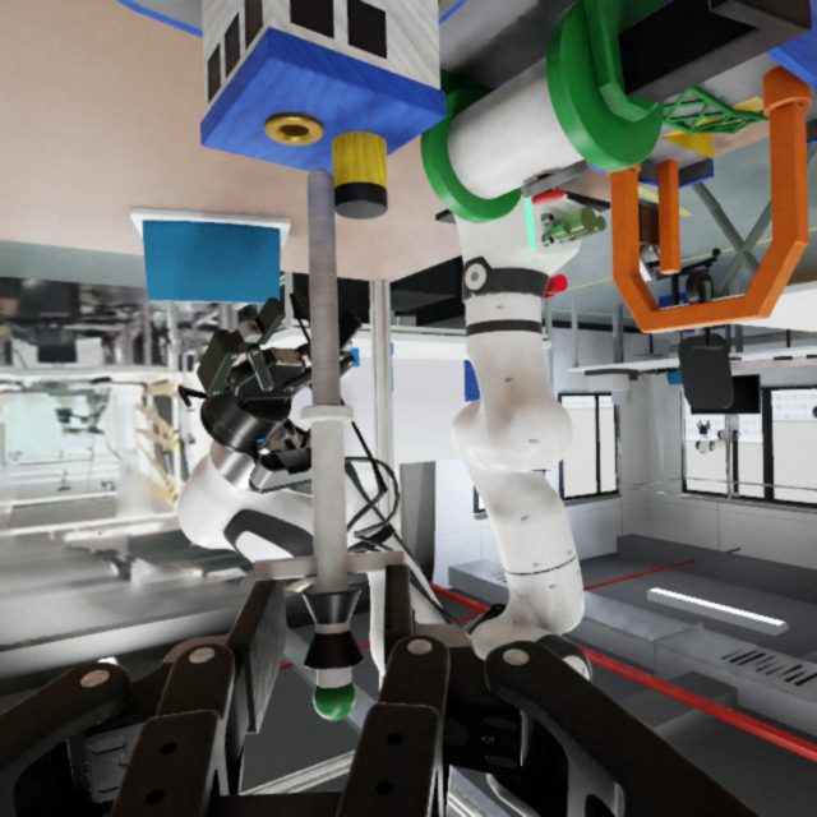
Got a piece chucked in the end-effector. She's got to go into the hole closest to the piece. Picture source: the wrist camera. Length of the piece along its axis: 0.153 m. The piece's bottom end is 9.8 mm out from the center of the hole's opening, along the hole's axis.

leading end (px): (320,172)
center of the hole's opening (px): (294,133)
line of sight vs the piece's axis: 58.5 deg
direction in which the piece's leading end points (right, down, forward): [-0.05, -0.98, 0.17]
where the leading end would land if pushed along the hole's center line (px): (319,139)
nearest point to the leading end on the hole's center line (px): (295,166)
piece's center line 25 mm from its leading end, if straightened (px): (322,255)

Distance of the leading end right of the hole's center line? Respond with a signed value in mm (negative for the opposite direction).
7

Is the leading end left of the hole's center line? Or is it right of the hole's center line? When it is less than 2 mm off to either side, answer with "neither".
right

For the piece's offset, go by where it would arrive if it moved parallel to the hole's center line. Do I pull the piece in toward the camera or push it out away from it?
Pull it in toward the camera, 3 mm.

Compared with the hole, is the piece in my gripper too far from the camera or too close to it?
It's too far from the camera.

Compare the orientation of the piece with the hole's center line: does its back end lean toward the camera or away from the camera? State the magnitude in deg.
9.7 deg toward

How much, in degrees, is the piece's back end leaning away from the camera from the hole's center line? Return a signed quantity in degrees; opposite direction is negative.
-9.7
